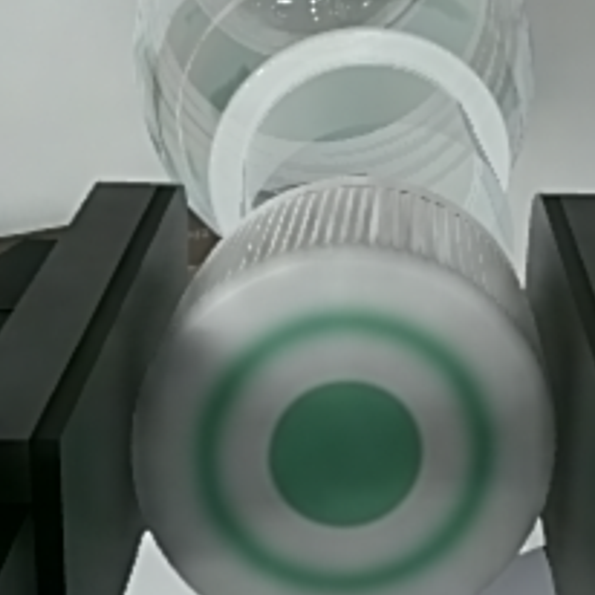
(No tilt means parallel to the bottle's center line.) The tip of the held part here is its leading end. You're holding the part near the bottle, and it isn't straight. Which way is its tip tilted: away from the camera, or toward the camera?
away
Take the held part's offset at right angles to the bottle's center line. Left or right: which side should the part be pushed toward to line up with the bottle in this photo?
right
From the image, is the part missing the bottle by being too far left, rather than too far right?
Yes
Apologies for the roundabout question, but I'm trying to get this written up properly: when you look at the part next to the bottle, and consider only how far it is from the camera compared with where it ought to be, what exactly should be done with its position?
Move it closer to the camera
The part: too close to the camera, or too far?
Too far
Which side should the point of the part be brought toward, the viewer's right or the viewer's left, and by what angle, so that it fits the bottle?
The viewer's left, 6°
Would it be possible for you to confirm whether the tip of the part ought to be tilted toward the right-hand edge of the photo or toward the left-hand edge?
It ought to be tilted toward the left-hand edge.
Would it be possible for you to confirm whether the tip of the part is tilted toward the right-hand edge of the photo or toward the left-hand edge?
It is tilted toward the right-hand edge.
